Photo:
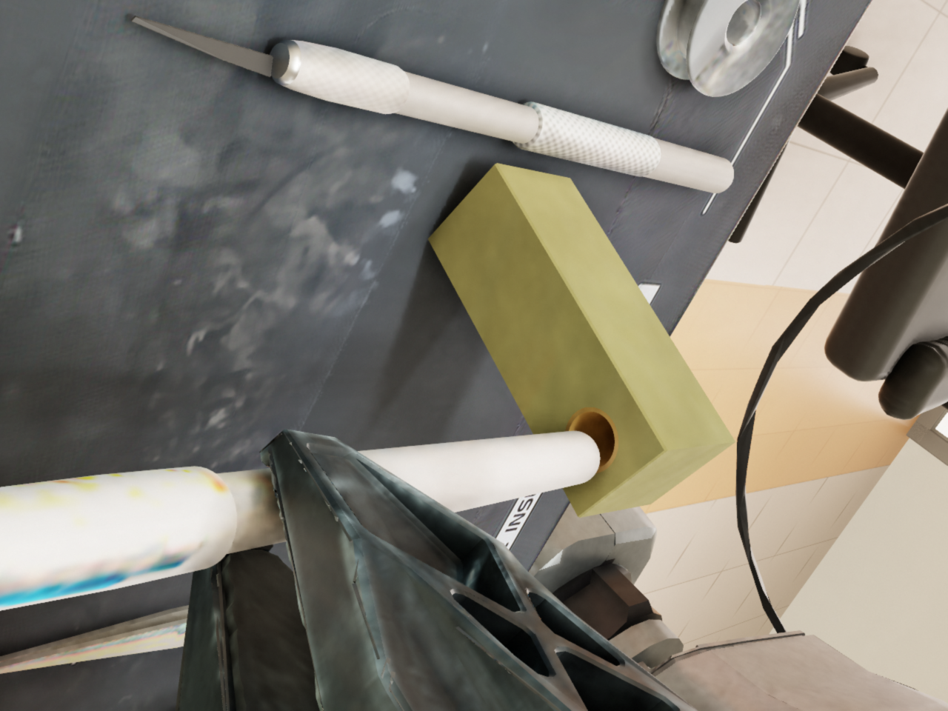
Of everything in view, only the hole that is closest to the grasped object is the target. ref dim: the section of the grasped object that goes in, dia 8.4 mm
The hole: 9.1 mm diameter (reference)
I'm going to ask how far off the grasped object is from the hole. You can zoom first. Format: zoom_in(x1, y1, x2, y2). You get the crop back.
zoom_in(430, 320, 690, 580)
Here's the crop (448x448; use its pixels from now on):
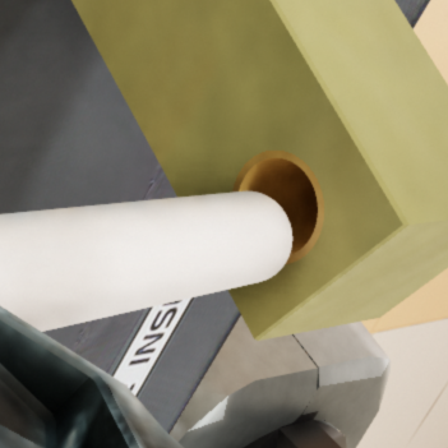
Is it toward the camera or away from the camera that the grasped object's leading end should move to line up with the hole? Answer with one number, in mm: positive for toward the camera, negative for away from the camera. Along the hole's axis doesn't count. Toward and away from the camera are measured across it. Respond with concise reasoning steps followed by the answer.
Leading end at (249, 236), hole at (276, 207)
Gap along the axis ≈ 2.2 mm
Pushed straight in, it lands at (264, 235)
Its miss has a component of 15.7 px away from the camera
Scale that way ≈ 8.78 px/mm
Offset = 15.7 / 8.78 = 1.8 mm
Final answer: 1.8
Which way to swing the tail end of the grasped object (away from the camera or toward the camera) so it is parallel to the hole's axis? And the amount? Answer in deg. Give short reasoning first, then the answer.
If it were straight, the grasped object would be seen about 37° from end-on
It's seen about 21° from end-on
Its tail end leans 37 - 21 = 16° toward the camera, so its leading end points away from the camera
Final answer: Away, 16°
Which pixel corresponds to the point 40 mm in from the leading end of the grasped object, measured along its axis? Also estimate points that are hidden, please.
(55, 267)
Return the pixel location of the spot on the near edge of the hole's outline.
(317, 202)
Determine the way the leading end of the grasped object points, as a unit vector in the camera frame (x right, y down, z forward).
[0.43, 0.03, 0.90]
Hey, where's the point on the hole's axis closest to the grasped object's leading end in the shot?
(262, 208)
